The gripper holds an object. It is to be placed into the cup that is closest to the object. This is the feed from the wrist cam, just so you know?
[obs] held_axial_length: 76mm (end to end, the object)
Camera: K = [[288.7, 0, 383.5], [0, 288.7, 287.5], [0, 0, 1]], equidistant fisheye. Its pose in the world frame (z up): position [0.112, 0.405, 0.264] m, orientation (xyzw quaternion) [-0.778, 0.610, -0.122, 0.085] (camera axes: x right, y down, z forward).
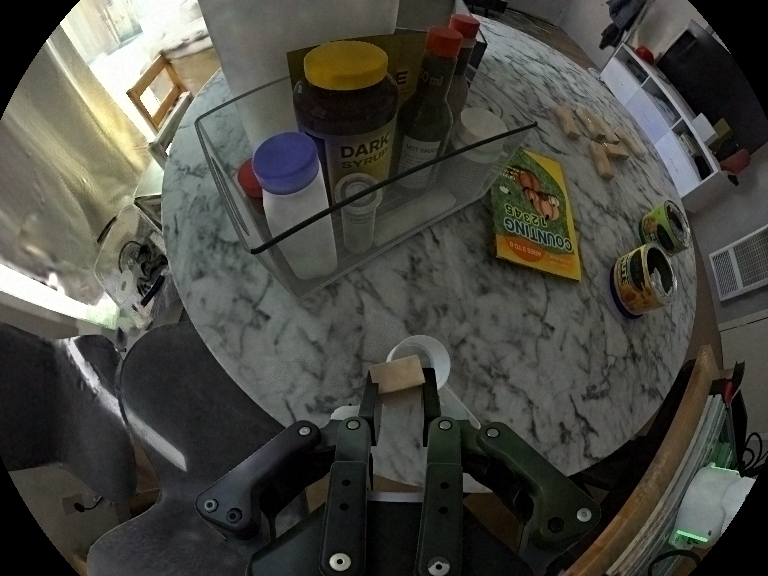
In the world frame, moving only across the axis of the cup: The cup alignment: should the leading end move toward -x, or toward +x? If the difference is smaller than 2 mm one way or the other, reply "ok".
+x
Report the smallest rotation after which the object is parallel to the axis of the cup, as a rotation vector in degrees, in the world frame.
[13, -10, 0]
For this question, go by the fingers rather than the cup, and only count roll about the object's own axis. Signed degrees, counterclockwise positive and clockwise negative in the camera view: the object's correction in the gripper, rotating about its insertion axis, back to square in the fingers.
-14°
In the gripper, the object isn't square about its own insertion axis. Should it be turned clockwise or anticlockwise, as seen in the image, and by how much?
clockwise, 14°
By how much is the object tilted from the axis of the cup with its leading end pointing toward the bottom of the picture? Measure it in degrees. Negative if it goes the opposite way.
13
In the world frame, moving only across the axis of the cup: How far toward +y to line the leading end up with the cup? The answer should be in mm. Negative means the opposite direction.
-9.8
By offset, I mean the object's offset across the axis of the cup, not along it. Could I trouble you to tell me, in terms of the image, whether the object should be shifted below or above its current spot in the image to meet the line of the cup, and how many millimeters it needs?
Above, 22.2 mm
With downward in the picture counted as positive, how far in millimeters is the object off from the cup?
+22.2 mm
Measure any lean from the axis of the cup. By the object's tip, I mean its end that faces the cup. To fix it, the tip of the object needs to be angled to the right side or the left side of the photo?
It needs to be angled to the left side.
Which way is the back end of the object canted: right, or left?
It's canted left.
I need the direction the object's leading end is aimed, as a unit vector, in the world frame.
[-0.17, -0.22, -0.96]
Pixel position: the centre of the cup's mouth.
(421, 365)
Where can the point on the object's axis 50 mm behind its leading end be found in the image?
(399, 384)
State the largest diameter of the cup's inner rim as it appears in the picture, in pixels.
58 px
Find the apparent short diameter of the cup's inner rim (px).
57 px
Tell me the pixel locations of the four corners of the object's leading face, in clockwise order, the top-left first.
(383, 389), (416, 381), (421, 401), (387, 409)
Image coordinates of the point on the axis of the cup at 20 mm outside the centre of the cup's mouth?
(427, 364)
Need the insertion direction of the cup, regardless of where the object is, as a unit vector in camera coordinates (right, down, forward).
[-0.09, 0.28, 0.96]
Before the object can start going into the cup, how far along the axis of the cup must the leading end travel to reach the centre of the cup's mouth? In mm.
Unclear from nearly end-on: probably 2 to 25 mm. A side view would help.
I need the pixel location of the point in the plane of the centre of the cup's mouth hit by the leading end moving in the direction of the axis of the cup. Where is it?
(401, 395)
